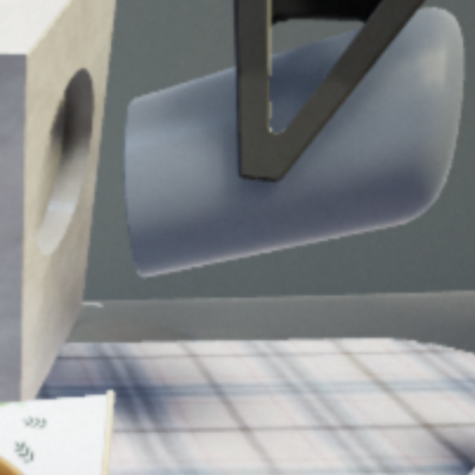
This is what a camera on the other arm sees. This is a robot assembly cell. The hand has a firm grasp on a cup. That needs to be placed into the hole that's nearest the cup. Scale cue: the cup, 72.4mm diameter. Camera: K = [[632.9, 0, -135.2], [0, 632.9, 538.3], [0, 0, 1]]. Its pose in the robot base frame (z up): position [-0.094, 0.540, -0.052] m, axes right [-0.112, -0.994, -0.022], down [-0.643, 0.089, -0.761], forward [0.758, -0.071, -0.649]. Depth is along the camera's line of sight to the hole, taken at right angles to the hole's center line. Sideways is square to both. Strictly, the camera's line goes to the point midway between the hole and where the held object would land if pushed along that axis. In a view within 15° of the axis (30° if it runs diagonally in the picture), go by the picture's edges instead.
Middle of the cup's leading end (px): (139, 192)
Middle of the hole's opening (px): (65, 167)
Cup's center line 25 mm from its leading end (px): (201, 176)
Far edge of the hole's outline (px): (85, 170)
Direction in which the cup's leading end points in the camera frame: [-0.84, -0.02, 0.54]
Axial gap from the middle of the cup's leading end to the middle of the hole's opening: 33.1 mm
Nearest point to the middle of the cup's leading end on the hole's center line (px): (140, 174)
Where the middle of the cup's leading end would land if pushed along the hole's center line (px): (67, 185)
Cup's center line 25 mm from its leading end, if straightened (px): (198, 198)
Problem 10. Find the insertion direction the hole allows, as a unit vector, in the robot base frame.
[0.61, 0.80, 0.00]
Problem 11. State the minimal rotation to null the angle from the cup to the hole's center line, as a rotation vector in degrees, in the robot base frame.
[15, -11, -4]
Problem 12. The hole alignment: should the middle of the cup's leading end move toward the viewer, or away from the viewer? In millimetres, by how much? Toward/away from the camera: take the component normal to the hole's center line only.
Unclear from this view: probably between 21.0 mm toward and 4.0 mm toward. A closer look or another angle would help.
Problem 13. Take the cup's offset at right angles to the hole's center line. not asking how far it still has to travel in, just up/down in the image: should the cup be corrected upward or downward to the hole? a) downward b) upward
b
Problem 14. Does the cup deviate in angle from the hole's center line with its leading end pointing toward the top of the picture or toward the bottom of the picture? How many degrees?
19° down
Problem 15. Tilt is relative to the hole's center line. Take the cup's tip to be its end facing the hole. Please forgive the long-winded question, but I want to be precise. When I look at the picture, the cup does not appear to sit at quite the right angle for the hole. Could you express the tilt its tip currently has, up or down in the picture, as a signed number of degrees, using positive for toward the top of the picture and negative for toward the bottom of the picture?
-19°
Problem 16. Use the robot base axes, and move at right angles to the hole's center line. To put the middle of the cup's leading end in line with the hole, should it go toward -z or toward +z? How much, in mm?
8.7 mm +z
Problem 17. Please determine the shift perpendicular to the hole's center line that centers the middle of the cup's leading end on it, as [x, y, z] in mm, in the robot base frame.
[-6.2, 4.7, 8.7]
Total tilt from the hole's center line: 19°
